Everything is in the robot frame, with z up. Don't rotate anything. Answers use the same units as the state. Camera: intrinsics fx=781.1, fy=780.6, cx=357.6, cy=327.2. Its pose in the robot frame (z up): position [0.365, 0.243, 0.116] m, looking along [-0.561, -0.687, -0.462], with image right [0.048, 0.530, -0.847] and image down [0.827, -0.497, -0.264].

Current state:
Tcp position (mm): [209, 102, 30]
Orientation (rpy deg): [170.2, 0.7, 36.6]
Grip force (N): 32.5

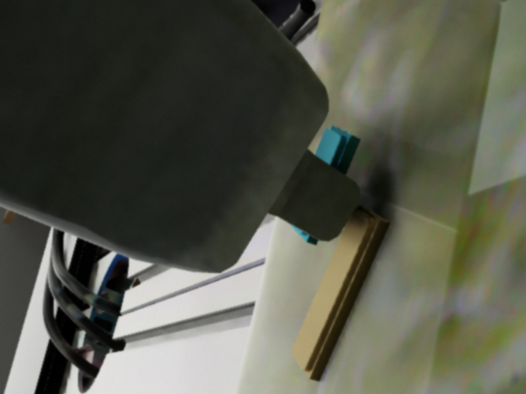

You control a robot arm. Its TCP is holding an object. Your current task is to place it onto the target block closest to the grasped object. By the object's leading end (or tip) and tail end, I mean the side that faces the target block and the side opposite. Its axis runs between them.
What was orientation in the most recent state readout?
[170.2, 0.7, 36.6]
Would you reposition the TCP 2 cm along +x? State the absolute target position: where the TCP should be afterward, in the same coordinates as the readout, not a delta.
[229, 102, 30]
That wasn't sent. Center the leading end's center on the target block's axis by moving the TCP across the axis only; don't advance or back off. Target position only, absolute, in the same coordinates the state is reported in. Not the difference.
[238, 93, 30]
